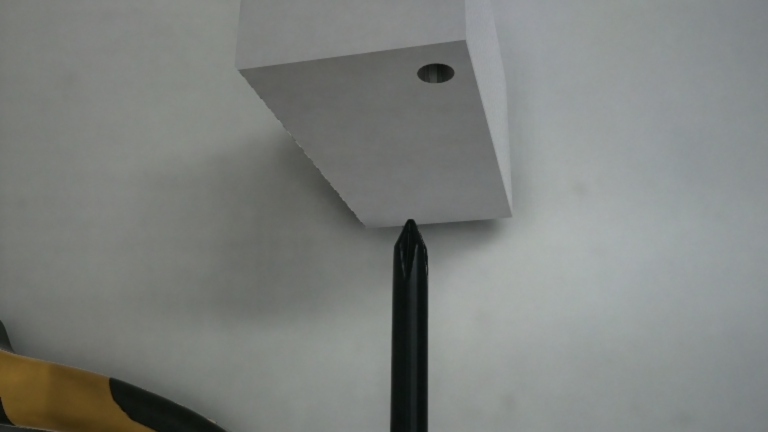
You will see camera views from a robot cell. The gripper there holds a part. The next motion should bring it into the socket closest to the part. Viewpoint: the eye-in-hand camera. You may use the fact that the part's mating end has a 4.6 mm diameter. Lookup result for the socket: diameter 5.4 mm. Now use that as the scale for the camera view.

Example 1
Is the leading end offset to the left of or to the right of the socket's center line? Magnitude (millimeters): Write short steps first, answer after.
Leading end at (410, 219), socket at (435, 73)
Gap along the axis ≈ 23.2 mm
Pushed straight in, it lands at (410, 65)
Its miss has a component of 24.9 px to the left
Scale that way ≈ 7.03 px/mm
Offset = 24.9 / 7.03 = 3.5 mm
Final answer: Left, 3.5 mm

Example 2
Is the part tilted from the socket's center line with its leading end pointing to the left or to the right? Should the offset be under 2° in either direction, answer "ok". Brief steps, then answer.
Leading end at (410, 219)
20 mm back along its center line: (408, 376)
If it were straight, that would be at (411, 375)
The difference has a component of 2.4 px to the left
At about 8.24 px/mm, that's 2.4 / 8.24 = 0.3 mm
Its rear end leans asin(0.3 / 20) = 1° that way, so its leading end points to the right
Final answer: ok

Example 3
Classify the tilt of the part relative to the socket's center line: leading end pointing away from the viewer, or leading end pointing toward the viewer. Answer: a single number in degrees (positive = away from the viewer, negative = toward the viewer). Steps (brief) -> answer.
Leading end at (410, 219)
20 mm back along its center line: (408, 376)
If it were straight, that would be at (411, 375)
The difference has a component of 1.5 px away from the viewer
At about 1.26 px/mm, that's 1.5 / 1.26 = 1.2 mm
Its rear end leans asin(1.2 / 20) = 3° that way, so its leading end points toward the viewer
Final answer: -3
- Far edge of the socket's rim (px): (435, 83)
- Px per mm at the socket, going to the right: 7.0
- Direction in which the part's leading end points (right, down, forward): [0.02, -0.96, 0.30]
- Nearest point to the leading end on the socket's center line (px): (437, 225)
